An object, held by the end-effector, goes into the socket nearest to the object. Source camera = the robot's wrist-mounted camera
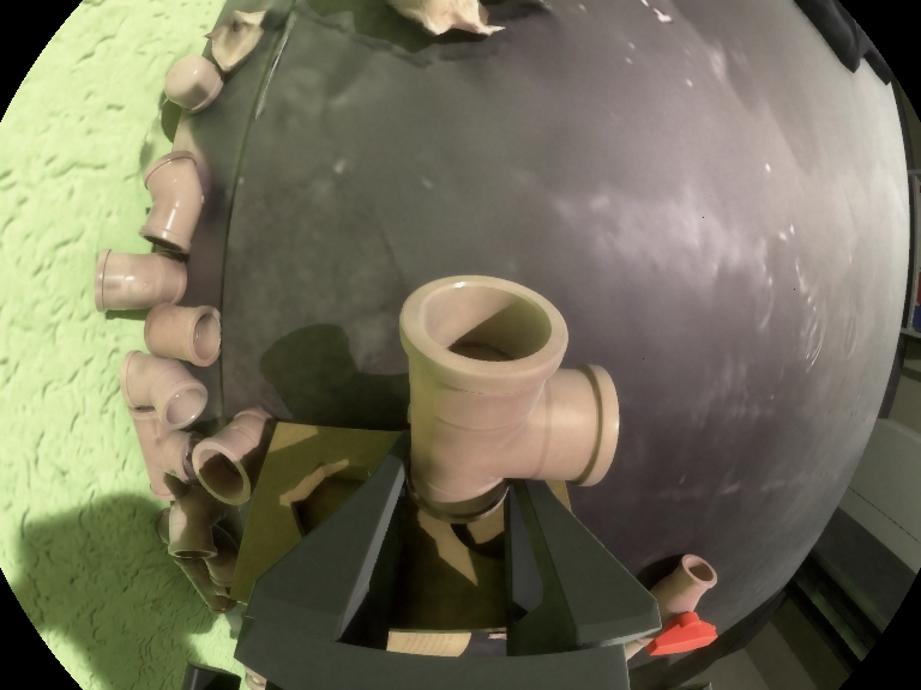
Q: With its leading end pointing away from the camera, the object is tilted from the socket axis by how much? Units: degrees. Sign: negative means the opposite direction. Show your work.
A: If it were straight, the object would be seen about 28° from end-on
It's seen about 29° from end-on
Its tail end leans 29 - 28 = 1° away from the camera, so its leading end points toward the camera
Answer: -1

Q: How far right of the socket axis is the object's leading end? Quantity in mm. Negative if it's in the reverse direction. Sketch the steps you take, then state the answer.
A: Leading end at (457, 478), socket at (500, 509)
Gap along the axis ≈ 16.5 mm
Pushed straight in, it lands at (453, 497)
Its miss has a component of 48.3 px left
Scale that way ≈ 2.61 px/mm
Offset = 48.3 / 2.61 = 18.5 mm
Answer: -18.5

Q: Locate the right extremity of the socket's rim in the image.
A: (550, 522)

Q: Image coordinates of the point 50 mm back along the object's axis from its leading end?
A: (475, 377)

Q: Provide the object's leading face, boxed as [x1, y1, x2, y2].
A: [406, 437, 507, 524]

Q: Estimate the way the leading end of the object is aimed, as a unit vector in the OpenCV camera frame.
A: [-0.09, 0.76, 0.64]
